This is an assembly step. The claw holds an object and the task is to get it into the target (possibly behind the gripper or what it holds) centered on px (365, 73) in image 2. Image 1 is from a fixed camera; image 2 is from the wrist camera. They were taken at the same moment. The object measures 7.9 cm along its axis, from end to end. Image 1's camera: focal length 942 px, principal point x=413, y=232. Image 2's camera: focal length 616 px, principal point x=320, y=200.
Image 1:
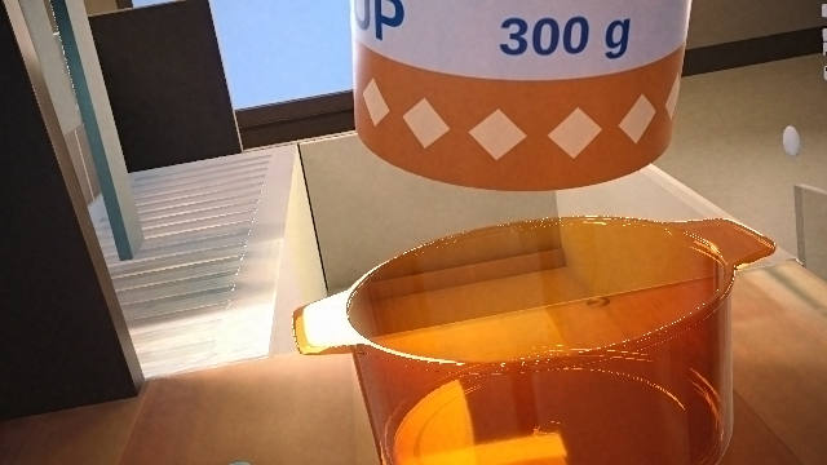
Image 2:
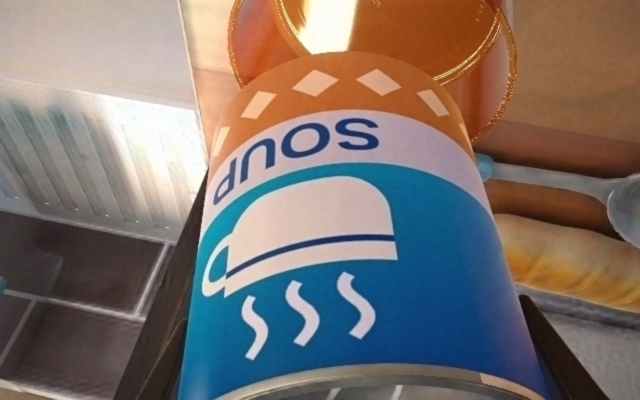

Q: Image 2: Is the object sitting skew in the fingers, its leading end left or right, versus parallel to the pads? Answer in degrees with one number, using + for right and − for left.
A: -1
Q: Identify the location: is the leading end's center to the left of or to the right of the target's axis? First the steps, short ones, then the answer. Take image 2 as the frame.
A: Leading end at x=339, y=159, target at x=365, y=73
Gap along the axis ≈ 34.9 mm
Pushed straight in, it lands at x=362, y=71
Its miss has a component of 3.7 px left
Scale that way ≈ 3.42 px/mm
Offset = 3.7 / 3.42 = 1.1 mm
Answer: Left
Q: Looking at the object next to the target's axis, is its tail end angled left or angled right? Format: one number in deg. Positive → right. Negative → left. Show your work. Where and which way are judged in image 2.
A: Leading end at x=339, y=159
50 mm back along its center line: x=353, y=326
If it were straight, that would be at x=293, y=335
The difference has a component of 54.5 px right
At about 4.85 px/mm, that's 54.5 / 4.85 = 11.2 mm
Its tail end leans asin(11.2 / 50) = 13° that way, so its leading end points left
Answer: 13
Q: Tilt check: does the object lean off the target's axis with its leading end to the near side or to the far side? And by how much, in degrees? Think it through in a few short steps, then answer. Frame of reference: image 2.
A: If it were straight, the object would be seen about 50° from end-on
It's seen about 42° from end-on
Its tail end leans 50 - 42 = 8° to the near side, so its leading end points to the far side
Answer: Far side, 8 deg
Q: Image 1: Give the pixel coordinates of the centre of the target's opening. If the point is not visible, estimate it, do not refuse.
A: x=530, y=277
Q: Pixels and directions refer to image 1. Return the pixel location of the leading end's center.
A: x=511, y=119
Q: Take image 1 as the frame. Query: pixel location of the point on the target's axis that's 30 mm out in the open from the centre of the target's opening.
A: x=512, y=143
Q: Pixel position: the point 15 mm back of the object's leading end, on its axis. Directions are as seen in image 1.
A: x=515, y=49
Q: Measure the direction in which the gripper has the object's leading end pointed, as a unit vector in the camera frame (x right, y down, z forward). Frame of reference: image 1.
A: [0.01, 0.86, 0.51]
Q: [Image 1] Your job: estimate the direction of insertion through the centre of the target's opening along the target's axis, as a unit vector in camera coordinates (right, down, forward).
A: [0.16, 0.94, 0.29]
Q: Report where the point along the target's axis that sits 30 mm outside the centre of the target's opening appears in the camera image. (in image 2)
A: x=346, y=148
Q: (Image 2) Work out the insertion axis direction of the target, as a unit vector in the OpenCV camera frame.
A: [0.21, -0.78, 0.59]
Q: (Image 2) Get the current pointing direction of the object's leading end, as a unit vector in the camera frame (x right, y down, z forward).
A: [-0.03, -0.72, 0.70]
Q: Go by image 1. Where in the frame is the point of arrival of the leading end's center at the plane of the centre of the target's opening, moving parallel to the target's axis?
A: x=532, y=275
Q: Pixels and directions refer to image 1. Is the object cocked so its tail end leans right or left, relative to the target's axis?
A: Right
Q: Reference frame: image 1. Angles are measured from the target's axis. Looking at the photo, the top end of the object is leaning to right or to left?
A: right
